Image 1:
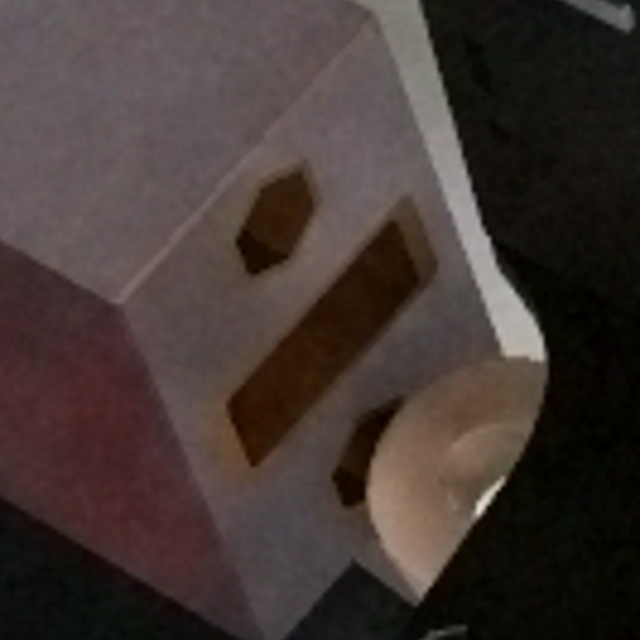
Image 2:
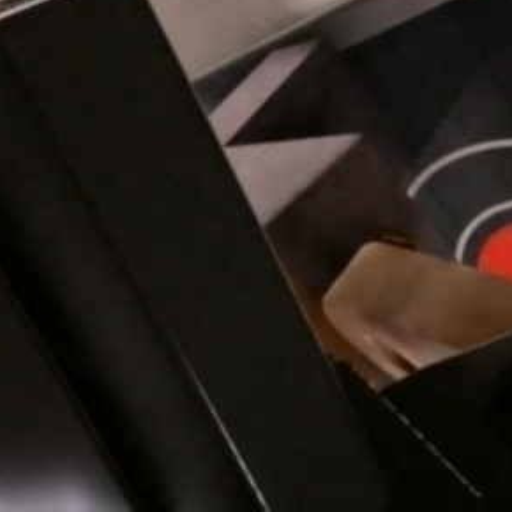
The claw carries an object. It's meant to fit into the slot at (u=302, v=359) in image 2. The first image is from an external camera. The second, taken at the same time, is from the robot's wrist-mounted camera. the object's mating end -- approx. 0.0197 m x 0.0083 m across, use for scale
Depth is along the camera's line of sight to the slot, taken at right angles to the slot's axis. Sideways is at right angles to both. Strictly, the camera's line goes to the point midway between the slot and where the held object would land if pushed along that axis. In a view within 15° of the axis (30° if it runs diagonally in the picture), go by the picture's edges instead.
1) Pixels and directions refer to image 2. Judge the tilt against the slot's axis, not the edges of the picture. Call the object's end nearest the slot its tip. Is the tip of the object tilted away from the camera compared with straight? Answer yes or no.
no
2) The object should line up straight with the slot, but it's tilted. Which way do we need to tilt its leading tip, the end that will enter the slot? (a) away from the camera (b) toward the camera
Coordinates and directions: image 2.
a
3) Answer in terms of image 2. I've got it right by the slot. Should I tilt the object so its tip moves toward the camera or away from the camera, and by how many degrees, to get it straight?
Tip away from the camera, 6°
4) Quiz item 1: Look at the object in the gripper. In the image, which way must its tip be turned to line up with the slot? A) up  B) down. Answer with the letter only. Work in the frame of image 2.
B
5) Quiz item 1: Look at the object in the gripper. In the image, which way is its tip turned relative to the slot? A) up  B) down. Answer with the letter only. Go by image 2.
A
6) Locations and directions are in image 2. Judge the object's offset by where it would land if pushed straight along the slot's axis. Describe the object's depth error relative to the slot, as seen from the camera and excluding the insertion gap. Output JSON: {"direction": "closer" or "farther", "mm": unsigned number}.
{"direction": "farther", "mm": 3}
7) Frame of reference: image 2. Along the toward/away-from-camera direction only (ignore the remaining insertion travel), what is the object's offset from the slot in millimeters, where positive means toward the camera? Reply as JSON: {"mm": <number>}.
{"mm": -3}
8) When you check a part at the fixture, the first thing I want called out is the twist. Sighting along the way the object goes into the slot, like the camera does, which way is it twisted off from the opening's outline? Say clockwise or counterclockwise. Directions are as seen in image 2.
counterclockwise
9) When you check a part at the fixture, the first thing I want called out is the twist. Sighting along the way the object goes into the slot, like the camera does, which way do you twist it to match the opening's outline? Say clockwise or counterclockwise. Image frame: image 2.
clockwise
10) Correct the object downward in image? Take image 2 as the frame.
Yes
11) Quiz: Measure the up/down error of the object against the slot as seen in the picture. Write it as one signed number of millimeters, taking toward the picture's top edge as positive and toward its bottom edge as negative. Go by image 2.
+7 mm
